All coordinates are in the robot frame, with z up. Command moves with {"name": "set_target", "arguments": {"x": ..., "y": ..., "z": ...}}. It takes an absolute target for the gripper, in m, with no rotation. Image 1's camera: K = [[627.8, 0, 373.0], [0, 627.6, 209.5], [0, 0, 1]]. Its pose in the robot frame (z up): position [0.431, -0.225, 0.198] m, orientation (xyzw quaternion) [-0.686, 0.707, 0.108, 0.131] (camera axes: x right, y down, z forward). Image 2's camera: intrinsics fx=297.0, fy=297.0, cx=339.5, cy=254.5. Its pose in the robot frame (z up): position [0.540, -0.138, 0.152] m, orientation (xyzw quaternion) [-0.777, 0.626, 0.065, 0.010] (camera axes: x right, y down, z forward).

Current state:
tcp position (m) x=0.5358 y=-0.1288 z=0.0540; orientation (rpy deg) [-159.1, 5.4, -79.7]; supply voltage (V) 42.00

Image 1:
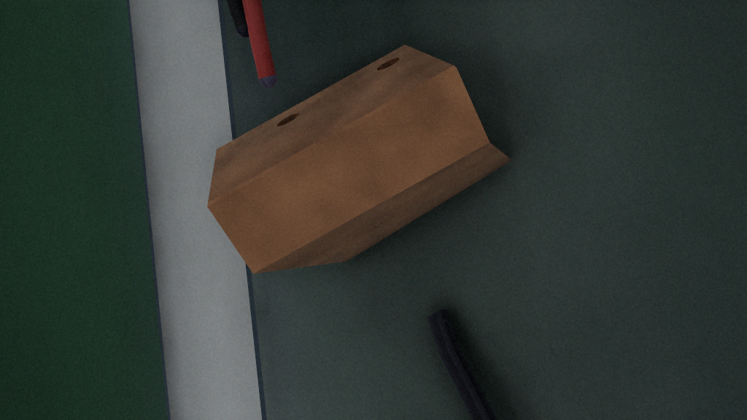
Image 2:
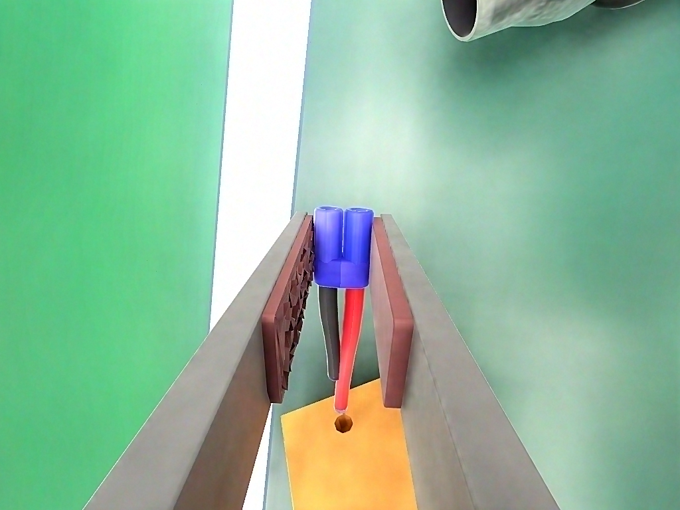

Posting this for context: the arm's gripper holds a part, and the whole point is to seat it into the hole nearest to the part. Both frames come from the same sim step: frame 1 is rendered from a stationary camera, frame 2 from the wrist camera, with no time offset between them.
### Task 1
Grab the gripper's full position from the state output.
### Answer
x=0.5358 y=-0.1288 z=0.0540
